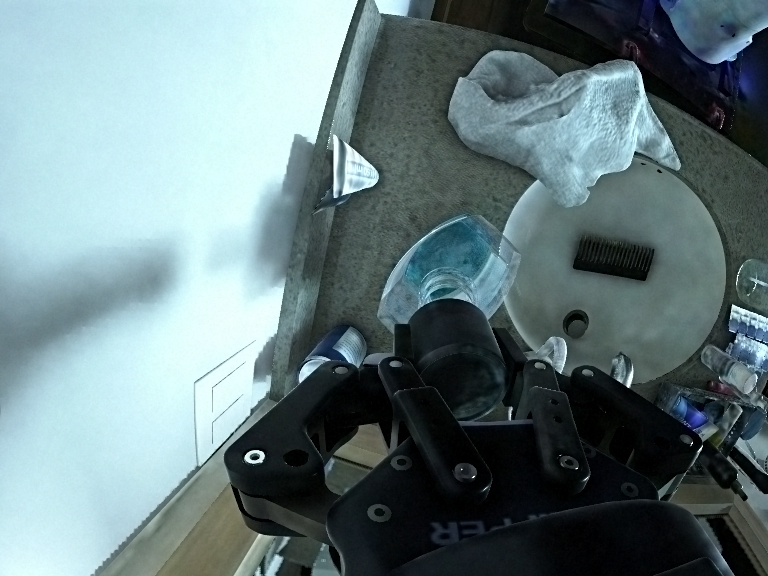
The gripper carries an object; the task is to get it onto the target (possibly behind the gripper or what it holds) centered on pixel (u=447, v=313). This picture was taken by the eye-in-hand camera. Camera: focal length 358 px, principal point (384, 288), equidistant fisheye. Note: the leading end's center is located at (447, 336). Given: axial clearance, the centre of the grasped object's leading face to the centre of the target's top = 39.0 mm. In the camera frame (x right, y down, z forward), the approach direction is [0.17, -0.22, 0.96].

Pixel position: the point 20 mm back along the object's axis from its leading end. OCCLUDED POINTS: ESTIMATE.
(453, 358)

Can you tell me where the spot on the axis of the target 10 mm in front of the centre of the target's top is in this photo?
(447, 318)

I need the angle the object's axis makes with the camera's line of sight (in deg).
31°

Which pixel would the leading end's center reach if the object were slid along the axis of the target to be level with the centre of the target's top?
(448, 313)

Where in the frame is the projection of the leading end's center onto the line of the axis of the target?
(447, 335)

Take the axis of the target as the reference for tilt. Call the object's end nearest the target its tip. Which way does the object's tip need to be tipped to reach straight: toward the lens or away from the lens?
Away from the lens, by 10°.

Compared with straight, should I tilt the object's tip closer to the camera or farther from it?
Farther from the camera.

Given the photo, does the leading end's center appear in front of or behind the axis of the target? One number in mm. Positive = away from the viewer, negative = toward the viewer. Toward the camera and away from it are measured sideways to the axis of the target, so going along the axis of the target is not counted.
0
